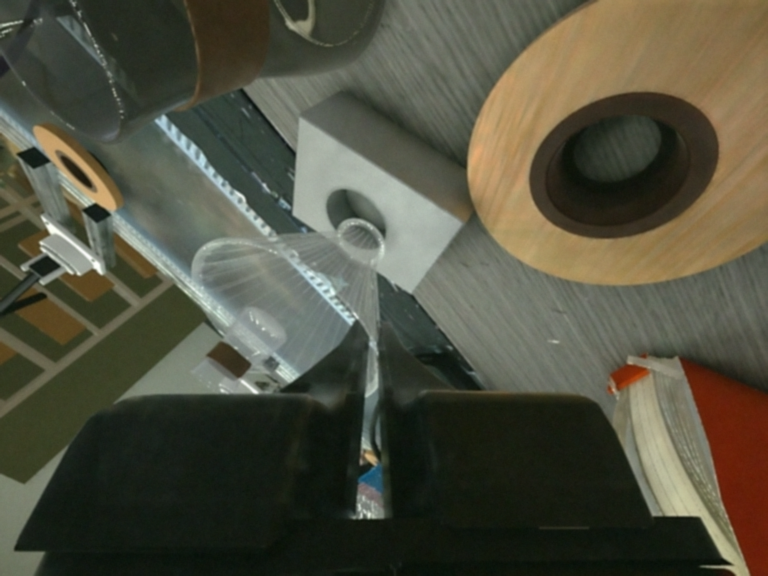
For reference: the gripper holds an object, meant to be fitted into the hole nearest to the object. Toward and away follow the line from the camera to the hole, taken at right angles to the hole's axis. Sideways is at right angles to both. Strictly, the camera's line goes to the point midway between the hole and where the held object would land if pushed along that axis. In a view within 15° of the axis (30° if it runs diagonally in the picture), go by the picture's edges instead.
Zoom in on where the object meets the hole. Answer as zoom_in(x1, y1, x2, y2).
zoom_in(210, 190, 430, 410)
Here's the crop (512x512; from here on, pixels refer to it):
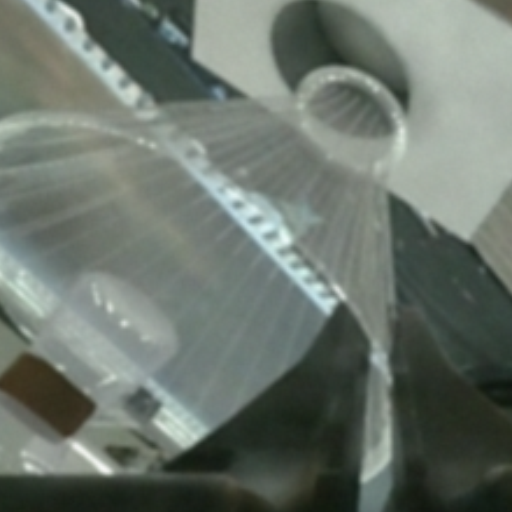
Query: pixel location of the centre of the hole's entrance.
[338, 72]
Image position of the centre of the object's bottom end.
[352, 122]
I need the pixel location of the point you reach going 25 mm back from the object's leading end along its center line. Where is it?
[307, 174]
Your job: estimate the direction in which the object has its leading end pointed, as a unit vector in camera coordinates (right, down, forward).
[0.39, -0.61, 0.69]
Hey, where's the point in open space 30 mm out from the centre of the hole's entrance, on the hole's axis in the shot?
[275, 137]
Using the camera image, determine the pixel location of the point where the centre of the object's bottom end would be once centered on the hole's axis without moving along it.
[314, 97]
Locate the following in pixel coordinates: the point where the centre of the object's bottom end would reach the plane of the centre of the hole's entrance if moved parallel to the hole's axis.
[374, 96]
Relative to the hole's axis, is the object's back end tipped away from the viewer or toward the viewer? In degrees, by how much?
10 deg toward
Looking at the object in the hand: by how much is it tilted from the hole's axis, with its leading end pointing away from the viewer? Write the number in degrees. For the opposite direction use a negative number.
10
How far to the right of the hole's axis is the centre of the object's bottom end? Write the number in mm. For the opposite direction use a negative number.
12
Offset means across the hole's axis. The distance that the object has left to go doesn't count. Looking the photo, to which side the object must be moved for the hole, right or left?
Left
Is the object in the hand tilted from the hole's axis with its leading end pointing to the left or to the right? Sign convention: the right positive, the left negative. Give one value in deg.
0
